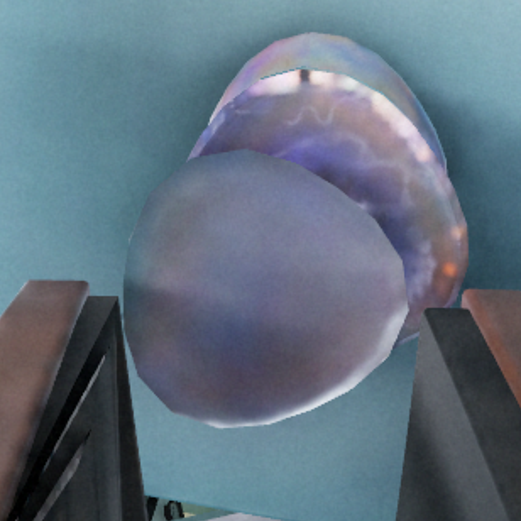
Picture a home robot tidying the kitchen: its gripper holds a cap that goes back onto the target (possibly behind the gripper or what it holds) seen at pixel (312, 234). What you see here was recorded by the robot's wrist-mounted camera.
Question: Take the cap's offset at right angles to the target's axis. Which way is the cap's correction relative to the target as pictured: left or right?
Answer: Right

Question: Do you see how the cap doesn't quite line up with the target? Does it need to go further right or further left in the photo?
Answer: It needs to go further right.

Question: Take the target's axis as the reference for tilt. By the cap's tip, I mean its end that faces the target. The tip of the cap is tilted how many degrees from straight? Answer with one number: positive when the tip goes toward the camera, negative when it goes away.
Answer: -7.6°

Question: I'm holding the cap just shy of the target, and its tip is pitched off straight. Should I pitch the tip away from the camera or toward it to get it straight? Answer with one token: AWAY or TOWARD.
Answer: TOWARD

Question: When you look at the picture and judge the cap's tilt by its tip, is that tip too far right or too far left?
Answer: The tip is too far left.

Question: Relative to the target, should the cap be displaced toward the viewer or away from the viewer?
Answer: Toward the viewer
